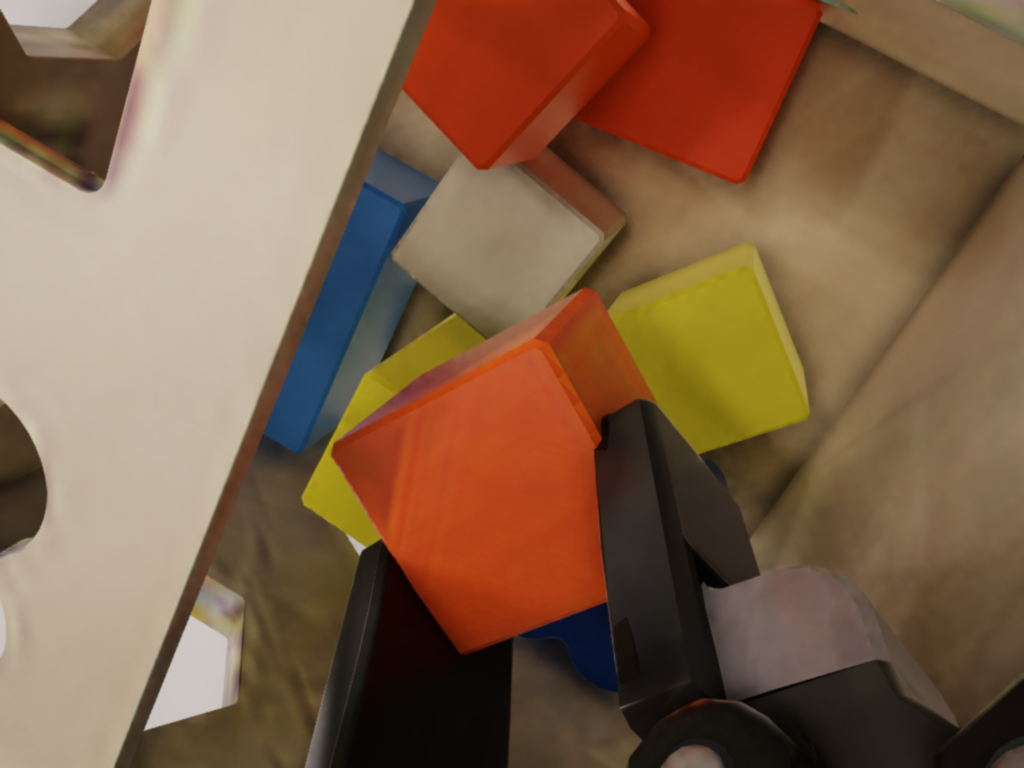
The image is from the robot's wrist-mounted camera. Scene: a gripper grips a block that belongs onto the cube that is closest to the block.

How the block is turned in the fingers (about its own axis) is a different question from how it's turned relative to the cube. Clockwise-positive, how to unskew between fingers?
-4°
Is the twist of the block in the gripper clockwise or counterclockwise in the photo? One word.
clockwise
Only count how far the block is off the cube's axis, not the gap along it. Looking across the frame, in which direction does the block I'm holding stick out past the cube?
To the left.
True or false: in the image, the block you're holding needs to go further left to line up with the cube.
False
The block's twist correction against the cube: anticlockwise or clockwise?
The twist correction is clockwise.
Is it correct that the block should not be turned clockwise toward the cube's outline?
No
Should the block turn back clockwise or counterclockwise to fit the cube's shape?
clockwise
